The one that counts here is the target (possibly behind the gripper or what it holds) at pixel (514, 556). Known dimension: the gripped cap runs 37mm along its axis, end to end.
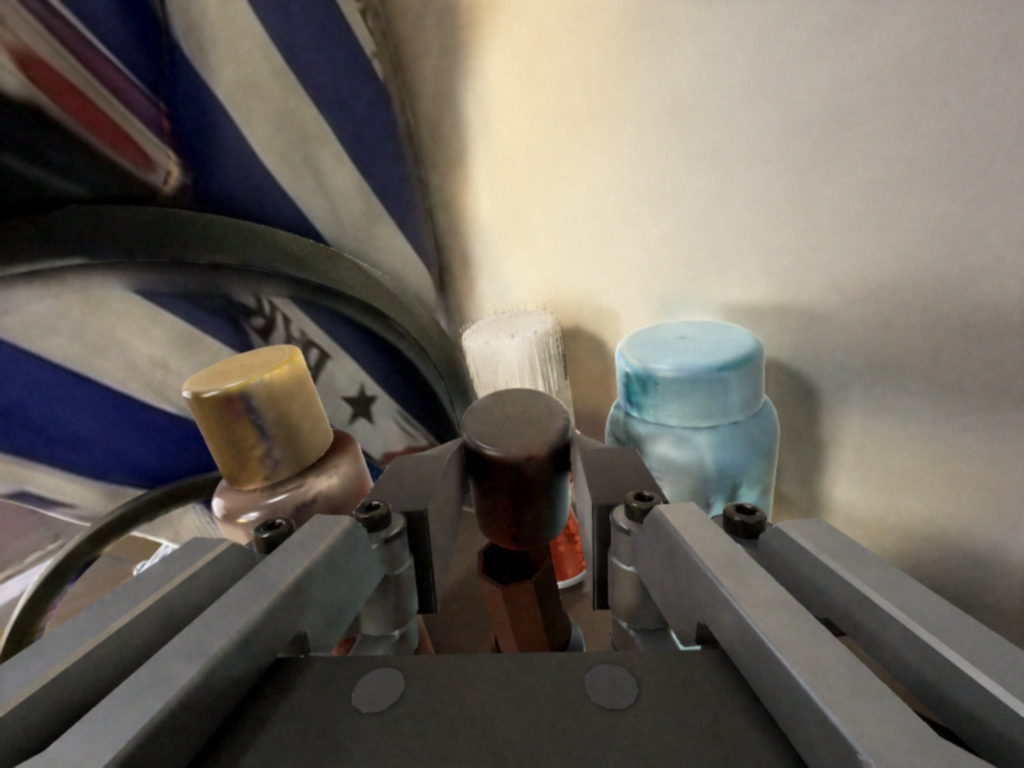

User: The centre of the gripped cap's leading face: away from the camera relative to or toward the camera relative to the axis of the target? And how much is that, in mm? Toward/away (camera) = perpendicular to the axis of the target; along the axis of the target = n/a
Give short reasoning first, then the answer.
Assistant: Leading end at [521, 510], target at [514, 556]
Gap along the axis ≈ 10.0 mm
Pushed straight on, it lands at [527, 534]
Its miss has a component of 17.2 px away from the camera
Scale that way ≈ 2.34 px/mm
Offset = 17.2 / 2.34 = 7.4 mm
So: away, 7.4 mm

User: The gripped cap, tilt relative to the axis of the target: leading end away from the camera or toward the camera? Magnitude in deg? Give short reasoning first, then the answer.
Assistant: If it were straight, the gripped cap would be seen about 51° from end-on
It's seen about 40° from end-on
Its tail end leans 51 - 40 = 11° toward the camera, so its leading end points away from the camera
So: away, 11°

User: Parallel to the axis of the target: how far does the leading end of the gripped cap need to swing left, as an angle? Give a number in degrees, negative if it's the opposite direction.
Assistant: -5
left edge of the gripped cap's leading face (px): [475, 519]
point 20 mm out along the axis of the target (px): [500, 504]
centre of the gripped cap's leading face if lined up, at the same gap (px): [507, 530]
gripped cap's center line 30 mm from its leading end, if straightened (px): [502, 426]
